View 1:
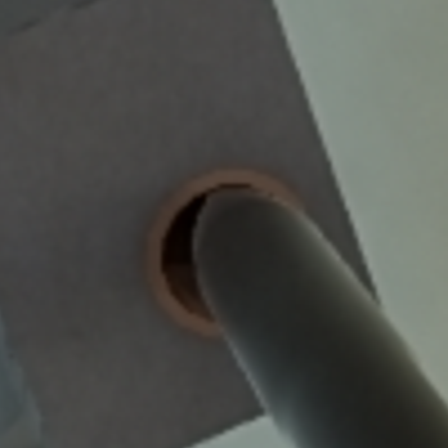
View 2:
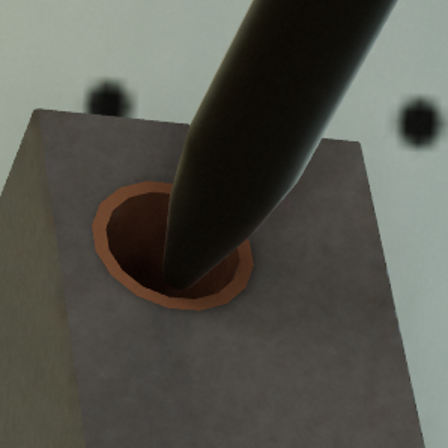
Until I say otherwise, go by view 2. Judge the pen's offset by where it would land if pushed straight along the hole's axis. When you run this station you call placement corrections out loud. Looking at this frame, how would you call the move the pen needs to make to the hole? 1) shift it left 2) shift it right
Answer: 1
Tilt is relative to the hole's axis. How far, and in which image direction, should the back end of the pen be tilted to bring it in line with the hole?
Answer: 2° to the left
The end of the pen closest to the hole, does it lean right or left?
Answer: It leans left.
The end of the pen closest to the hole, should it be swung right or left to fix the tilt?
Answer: It should be swung right.
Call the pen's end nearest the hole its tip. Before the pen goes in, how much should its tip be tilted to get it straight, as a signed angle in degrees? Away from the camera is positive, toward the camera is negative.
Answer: +3°
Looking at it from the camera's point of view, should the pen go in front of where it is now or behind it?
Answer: behind
